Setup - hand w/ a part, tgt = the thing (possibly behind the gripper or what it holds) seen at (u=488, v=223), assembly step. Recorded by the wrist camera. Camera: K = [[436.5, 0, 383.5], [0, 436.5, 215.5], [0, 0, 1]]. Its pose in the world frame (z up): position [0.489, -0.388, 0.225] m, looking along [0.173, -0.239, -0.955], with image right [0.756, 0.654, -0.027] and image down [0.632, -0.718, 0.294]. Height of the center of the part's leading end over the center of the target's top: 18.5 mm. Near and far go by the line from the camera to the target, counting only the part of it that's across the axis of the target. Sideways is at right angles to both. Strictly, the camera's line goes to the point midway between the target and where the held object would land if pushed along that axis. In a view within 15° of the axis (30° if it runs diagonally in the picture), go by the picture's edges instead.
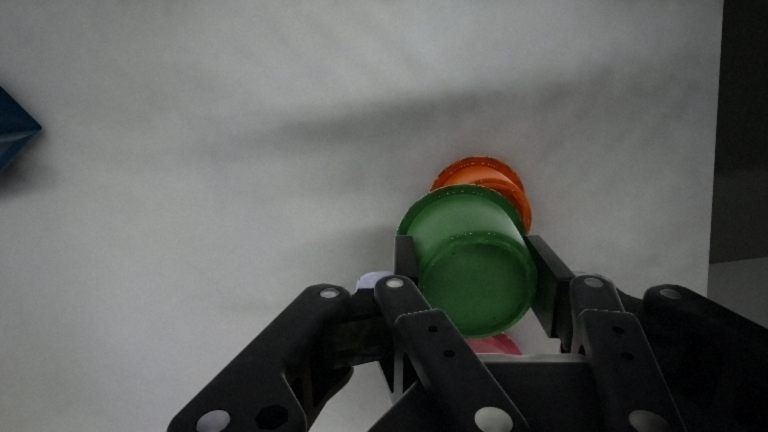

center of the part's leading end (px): (459, 245)
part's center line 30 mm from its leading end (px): (472, 281)
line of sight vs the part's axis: 27.0°
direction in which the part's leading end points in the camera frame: [0.01, -0.37, 0.93]
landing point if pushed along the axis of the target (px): (454, 230)
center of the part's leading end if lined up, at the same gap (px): (497, 237)
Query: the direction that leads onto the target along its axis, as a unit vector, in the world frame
[0.00, 0.00, -1.00]
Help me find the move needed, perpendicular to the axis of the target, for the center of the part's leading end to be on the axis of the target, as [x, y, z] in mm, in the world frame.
[9.1, 12.9, 0.0]
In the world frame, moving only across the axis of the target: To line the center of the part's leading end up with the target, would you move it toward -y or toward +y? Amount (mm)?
+y, 12.9 mm
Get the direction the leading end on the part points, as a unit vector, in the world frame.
[-0.07, 0.05, -1.00]
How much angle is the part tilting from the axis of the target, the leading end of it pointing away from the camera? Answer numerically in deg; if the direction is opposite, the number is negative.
-4.5
